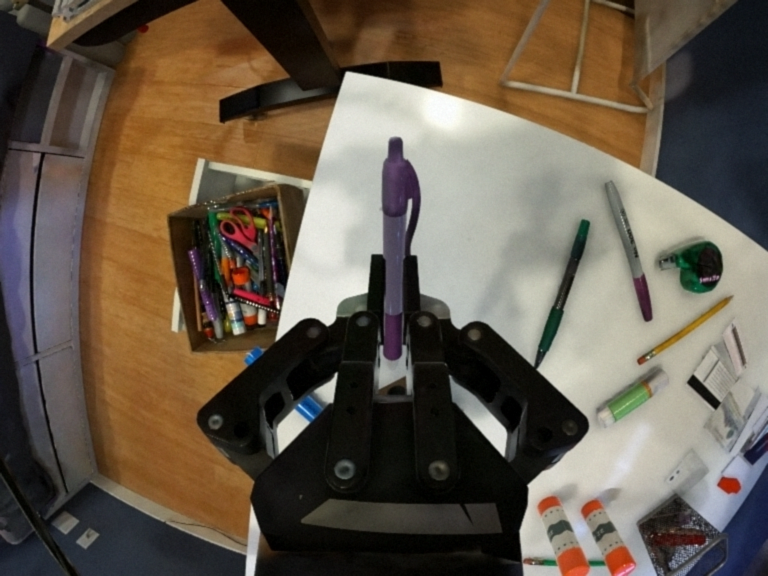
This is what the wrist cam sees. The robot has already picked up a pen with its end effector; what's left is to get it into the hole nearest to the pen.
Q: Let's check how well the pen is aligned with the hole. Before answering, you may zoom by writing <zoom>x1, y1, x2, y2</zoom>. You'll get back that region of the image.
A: <zoom>350, 300, 480, 430</zoom>
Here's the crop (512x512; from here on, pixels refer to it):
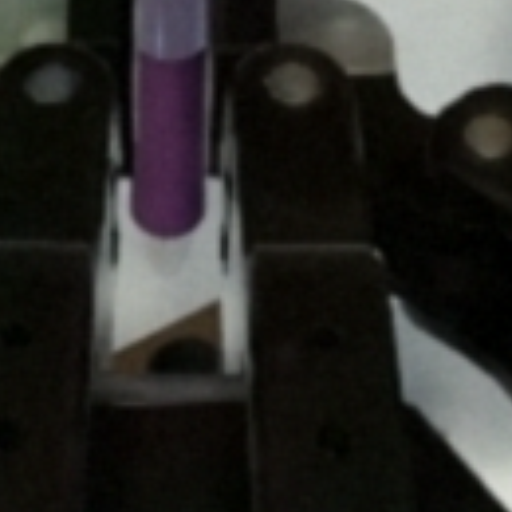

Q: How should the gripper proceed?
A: Swing the pen's back end 5 deg left and 8 deg away from the camera, pivoting on its leading end. Move the pen 0.8 mm right and 2.6 mm away from the camera. Then push it straight in.
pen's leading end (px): (166, 268)
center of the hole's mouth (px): (185, 365)
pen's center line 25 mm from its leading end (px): (168, 169)
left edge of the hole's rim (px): (150, 370)
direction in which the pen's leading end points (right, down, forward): [0.01, 0.75, 0.67]
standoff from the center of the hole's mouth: 28.5 mm
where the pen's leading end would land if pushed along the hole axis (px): (182, 377)
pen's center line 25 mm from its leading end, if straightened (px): (149, 154)
